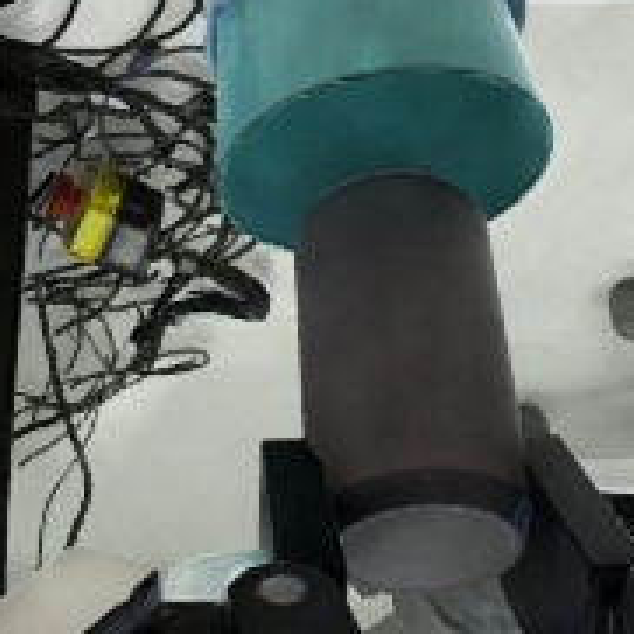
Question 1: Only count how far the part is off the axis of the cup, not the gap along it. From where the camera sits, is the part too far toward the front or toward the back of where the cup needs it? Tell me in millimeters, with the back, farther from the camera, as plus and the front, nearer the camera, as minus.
+6.4 mm

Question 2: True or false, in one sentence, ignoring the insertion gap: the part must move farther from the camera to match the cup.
False, it must not move farther from the camera.

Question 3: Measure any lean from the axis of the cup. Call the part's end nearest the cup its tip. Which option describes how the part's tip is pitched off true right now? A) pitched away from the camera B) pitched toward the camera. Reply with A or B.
A

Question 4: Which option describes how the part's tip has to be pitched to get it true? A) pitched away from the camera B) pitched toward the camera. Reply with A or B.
B

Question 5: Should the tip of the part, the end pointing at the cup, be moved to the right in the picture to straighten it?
No

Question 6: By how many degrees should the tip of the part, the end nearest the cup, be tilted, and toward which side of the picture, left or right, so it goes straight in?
2° to the left

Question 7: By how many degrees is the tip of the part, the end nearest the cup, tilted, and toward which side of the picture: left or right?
2° to the right
